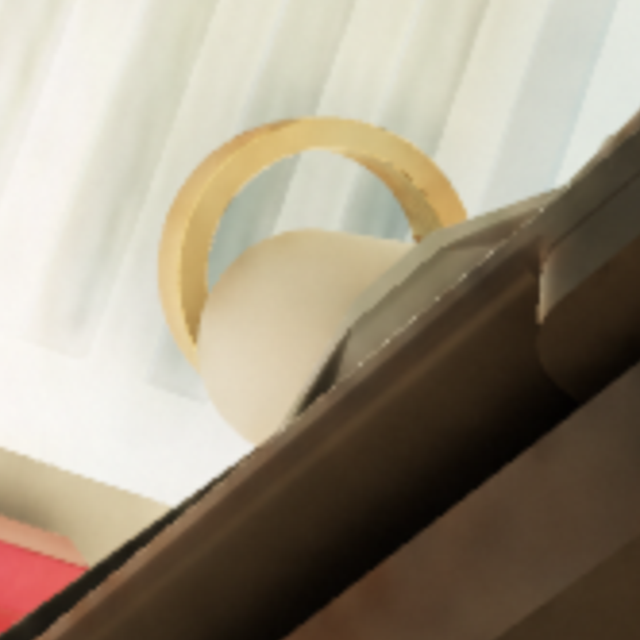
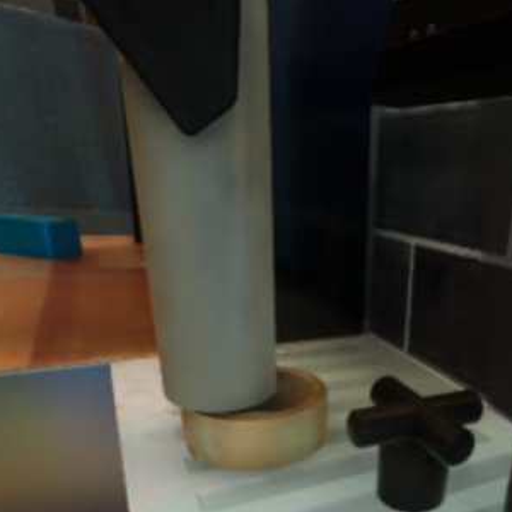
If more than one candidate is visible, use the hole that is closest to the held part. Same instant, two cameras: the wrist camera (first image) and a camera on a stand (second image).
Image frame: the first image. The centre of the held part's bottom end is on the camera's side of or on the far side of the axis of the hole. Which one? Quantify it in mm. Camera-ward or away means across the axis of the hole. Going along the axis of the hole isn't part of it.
0 mm

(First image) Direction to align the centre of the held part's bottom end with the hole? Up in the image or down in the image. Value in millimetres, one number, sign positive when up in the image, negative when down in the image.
9

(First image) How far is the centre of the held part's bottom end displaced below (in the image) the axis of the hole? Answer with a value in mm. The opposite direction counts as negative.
9
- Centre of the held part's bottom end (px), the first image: (308, 343)
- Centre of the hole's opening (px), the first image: (331, 274)
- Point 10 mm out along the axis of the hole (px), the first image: (352, 279)
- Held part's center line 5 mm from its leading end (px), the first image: (319, 347)
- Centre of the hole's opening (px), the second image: (256, 389)
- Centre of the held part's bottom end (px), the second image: (222, 389)
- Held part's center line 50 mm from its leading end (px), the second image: (206, 193)
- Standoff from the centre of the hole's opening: 1 mm
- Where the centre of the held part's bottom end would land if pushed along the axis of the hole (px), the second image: (222, 394)
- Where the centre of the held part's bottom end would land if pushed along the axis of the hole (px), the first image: (305, 341)
